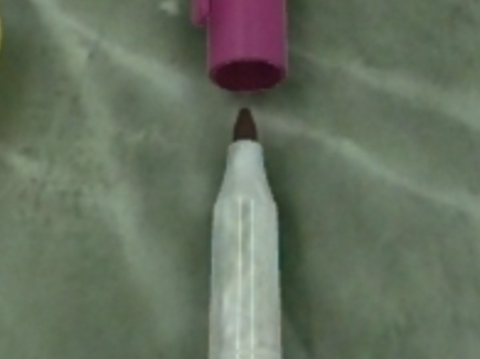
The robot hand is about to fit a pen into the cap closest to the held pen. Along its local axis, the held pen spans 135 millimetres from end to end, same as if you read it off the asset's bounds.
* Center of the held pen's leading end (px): (245, 108)
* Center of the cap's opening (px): (247, 75)
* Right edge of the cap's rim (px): (282, 74)
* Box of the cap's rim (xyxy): [213, 60, 281, 90]
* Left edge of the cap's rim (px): (213, 76)
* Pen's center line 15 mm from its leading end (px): (245, 218)
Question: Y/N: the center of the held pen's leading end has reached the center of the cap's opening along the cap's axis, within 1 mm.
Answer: No
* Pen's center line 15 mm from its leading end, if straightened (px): (246, 220)
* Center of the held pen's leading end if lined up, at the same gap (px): (248, 113)
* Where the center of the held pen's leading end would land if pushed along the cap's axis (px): (244, 70)
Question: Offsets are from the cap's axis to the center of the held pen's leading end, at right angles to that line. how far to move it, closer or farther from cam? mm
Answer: farther, 2 mm
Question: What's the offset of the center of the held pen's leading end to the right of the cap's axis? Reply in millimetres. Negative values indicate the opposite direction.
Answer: 0
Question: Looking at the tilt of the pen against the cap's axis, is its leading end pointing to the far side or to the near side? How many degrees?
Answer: 3° to the far side
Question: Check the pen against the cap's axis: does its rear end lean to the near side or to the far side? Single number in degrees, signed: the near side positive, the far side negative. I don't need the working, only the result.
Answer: 3
